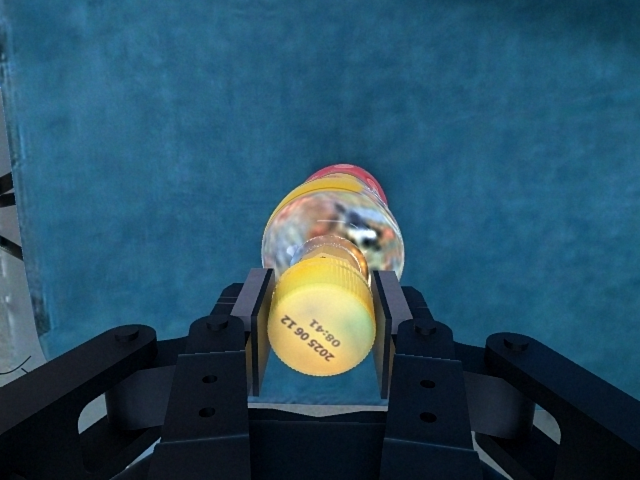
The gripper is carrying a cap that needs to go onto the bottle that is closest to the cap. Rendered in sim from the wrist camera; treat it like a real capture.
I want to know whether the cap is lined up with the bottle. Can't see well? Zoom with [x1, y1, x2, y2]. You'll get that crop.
[240, 180, 470, 410]
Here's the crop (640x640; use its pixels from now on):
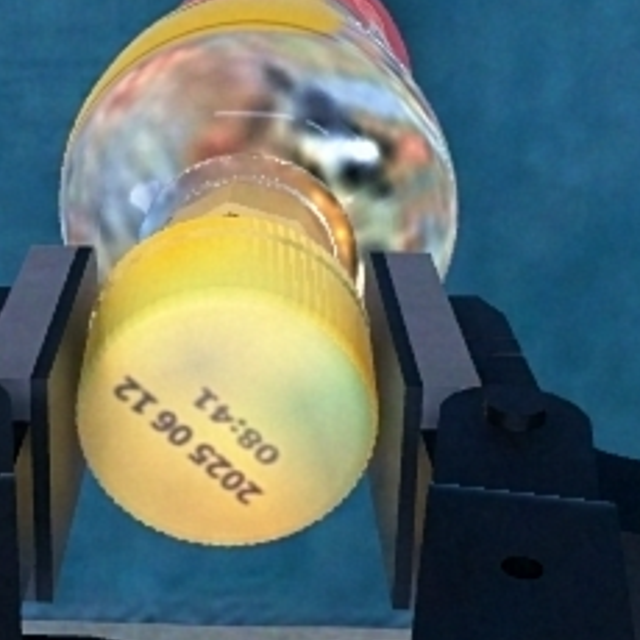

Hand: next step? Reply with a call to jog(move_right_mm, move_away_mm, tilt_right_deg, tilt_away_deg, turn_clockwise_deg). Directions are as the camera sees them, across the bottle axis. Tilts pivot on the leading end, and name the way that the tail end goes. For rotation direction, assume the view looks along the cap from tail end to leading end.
jog(0.1, 5.0, -5, -11, 0)
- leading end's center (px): (229, 342)
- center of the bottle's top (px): (239, 294)
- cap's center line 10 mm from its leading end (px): (227, 392)
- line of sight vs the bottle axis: 17°
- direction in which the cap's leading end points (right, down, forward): [0.02, -0.40, 0.92]
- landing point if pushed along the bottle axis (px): (246, 259)
